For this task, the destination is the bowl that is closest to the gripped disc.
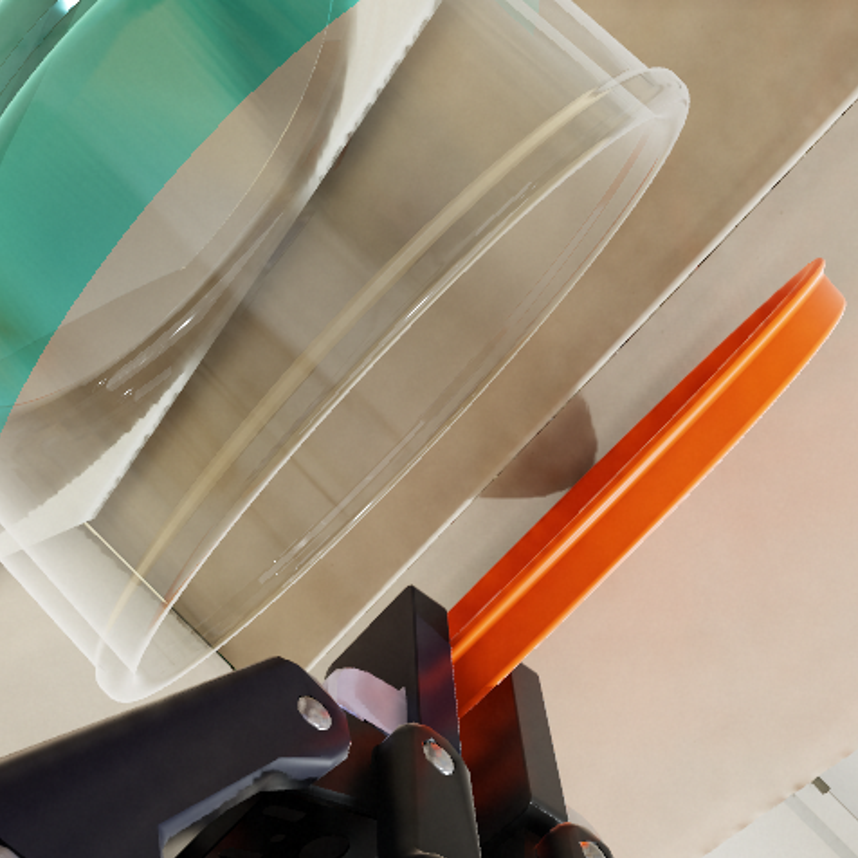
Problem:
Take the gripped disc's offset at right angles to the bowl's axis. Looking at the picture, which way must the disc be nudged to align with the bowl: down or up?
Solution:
Up

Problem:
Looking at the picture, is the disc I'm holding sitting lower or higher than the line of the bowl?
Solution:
lower

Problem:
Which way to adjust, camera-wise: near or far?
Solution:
Near.
